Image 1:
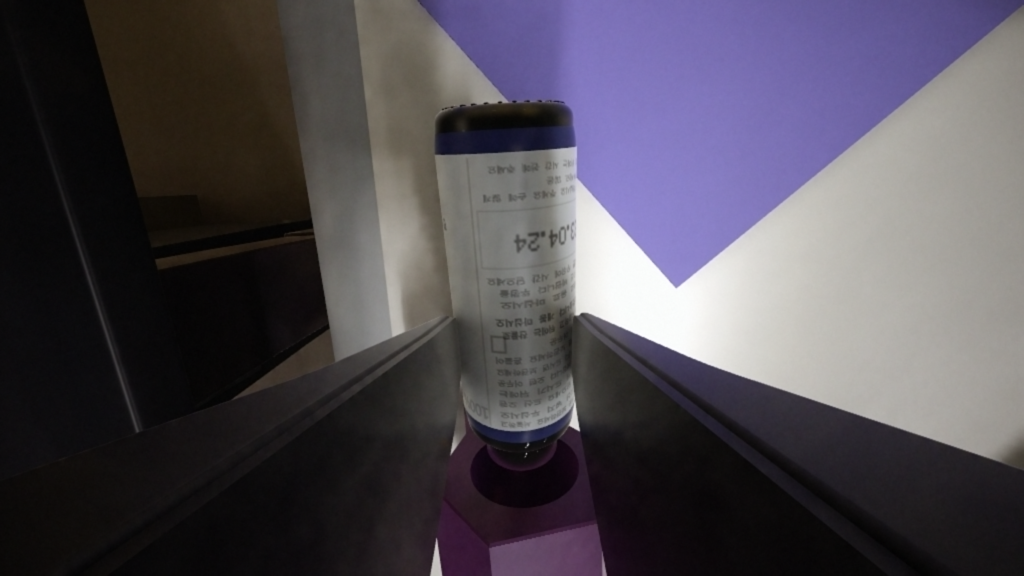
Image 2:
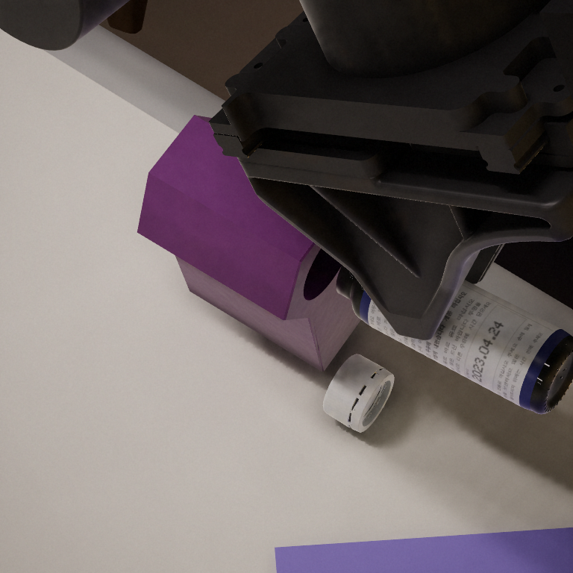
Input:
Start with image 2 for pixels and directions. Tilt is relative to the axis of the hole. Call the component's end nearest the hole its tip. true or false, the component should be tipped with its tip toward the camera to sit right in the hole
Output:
true
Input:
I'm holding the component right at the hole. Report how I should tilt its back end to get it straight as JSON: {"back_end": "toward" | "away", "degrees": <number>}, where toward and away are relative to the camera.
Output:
{"back_end": "away", "degrees": 6}
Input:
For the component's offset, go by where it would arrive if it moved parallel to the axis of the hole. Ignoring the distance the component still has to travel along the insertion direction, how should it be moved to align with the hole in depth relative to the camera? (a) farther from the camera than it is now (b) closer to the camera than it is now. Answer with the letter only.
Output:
a
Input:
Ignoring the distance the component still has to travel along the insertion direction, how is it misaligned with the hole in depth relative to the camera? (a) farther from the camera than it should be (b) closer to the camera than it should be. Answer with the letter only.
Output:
b
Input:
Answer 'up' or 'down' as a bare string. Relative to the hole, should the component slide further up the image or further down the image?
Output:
down
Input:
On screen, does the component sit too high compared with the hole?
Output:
Yes
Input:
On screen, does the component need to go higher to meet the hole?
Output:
No
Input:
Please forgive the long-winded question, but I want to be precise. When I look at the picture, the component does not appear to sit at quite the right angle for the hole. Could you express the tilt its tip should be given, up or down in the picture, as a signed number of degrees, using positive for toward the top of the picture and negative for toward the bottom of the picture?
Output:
+3°
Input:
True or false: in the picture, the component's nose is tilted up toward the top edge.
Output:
False
